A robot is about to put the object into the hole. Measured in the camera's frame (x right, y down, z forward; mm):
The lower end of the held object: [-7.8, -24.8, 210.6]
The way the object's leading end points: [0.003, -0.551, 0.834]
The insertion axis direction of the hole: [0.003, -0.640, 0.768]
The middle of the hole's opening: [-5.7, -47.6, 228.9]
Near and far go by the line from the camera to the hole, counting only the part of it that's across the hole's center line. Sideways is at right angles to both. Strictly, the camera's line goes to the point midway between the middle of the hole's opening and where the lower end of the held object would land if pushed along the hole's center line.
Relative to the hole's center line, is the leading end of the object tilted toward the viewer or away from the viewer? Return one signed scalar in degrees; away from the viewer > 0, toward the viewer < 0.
+6
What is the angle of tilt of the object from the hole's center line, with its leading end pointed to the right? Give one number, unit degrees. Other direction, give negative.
0
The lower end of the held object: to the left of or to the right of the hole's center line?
Left
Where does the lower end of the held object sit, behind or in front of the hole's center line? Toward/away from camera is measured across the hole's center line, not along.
Behind
